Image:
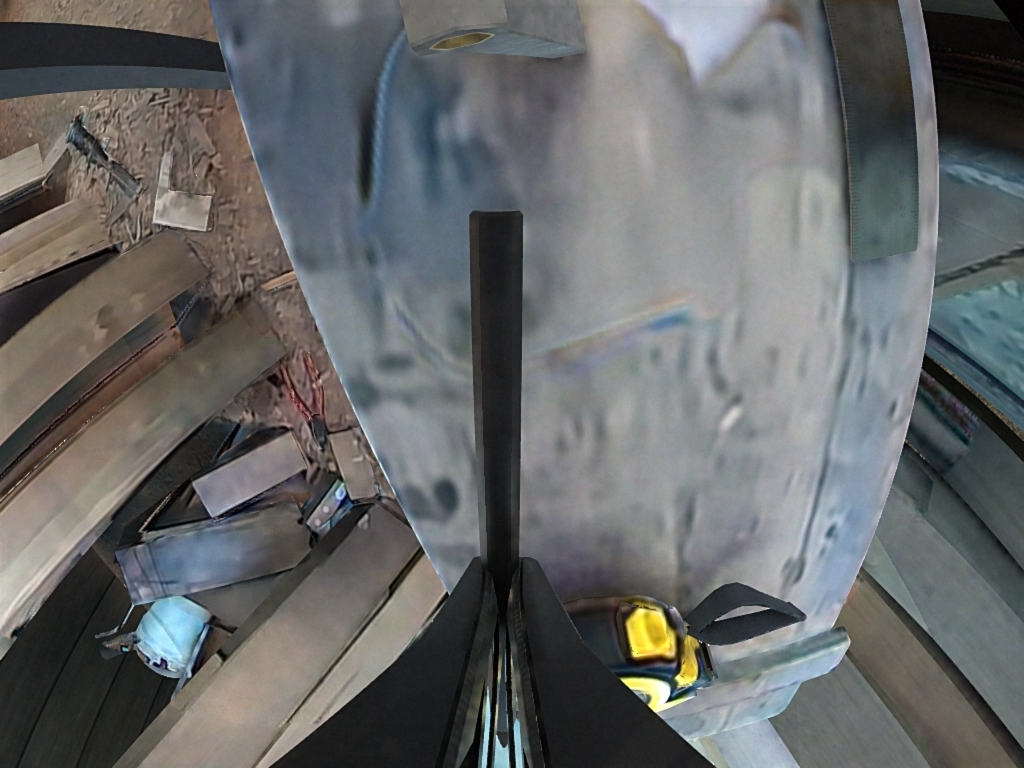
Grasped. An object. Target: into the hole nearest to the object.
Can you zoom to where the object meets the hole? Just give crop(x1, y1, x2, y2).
crop(230, 0, 790, 560)
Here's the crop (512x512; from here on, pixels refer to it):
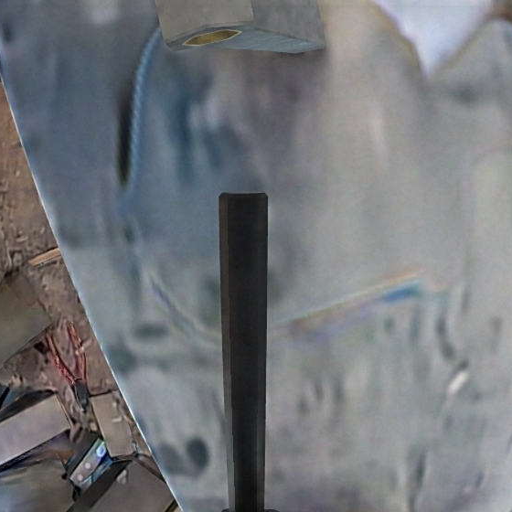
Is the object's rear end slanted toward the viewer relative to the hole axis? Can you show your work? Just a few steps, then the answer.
If it were straight, the object would be seen about 99° from end-on
It's seen about 93° from end-on
Its rear end leans 99 - 93 = 6° toward the viewer, so its leading end points away from the viewer
So: yes
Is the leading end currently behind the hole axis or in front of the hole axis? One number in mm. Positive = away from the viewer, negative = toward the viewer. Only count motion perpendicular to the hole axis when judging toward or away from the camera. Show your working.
Leading end at [243, 192], hole at [211, 37]
Gap along the axis ≈ 25.1 mm
Pushed straight in, it lands at [208, 31]
Its miss has a component of 6.6 px toward the viewer
Scale that way ≈ 1.32 px/mm
Offset = 6.6 / 1.32 = 5.0 mm
So: -5.0
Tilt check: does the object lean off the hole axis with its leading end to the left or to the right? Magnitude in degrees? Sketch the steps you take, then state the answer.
Leading end at [243, 192]
50 mm back along its center line: [246, 464]
If it were straight, that would be at [293, 444]
The difference has a component of 49.4 px to the left
At about 5.06 px/mm, that's 49.4 / 5.06 = 9.8 mm
Its rear end leans asin(9.8 / 50) = 11° that way, so its leading end points to the right
So: 11° right
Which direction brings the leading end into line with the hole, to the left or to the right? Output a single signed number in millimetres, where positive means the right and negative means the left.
0.2
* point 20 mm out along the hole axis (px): [237, 157]
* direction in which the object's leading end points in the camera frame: [0.00, -0.91, -0.41]
